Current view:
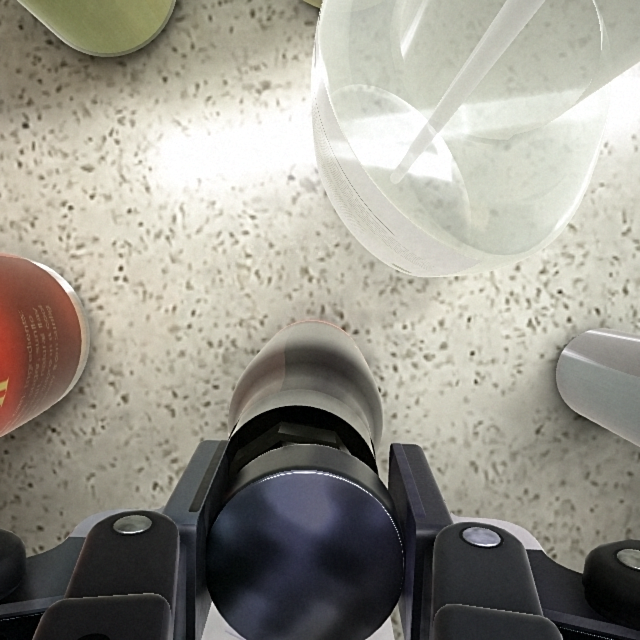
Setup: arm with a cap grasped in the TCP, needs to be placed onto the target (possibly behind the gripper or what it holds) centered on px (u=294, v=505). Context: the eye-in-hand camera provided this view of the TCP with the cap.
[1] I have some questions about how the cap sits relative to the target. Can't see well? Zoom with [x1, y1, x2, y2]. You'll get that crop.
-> [150, 350, 440, 640]
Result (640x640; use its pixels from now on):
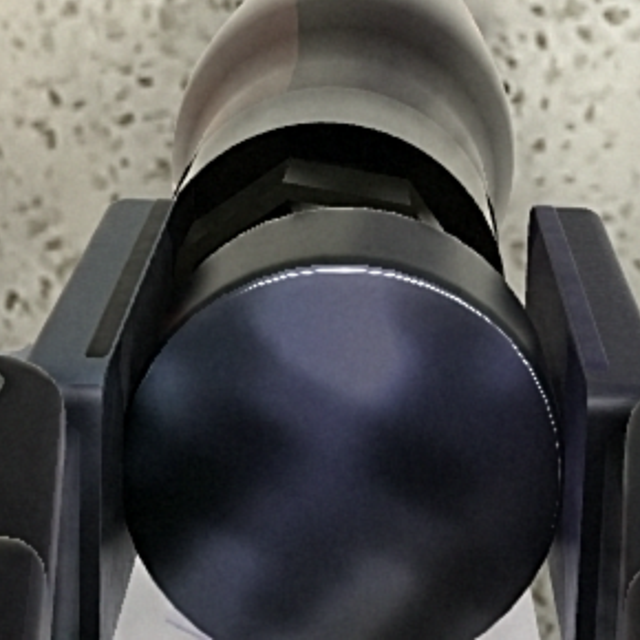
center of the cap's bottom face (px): [346, 398]
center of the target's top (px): [319, 342]
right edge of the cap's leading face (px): [548, 418]
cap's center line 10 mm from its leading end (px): [342, 461]
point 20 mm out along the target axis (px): [305, 449]
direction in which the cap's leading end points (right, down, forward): [0.01, -0.13, 0.99]
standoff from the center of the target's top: 2.9 mm
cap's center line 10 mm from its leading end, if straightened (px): [342, 453]
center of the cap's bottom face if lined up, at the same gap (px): [317, 355]
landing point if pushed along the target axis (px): [347, 384]

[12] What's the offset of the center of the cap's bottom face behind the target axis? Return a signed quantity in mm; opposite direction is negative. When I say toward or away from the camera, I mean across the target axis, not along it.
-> +3.3

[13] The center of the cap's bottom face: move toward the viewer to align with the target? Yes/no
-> yes

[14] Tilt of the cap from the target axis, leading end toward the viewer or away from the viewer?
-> toward

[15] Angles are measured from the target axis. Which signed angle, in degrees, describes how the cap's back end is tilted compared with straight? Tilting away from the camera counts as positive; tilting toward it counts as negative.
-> +4°
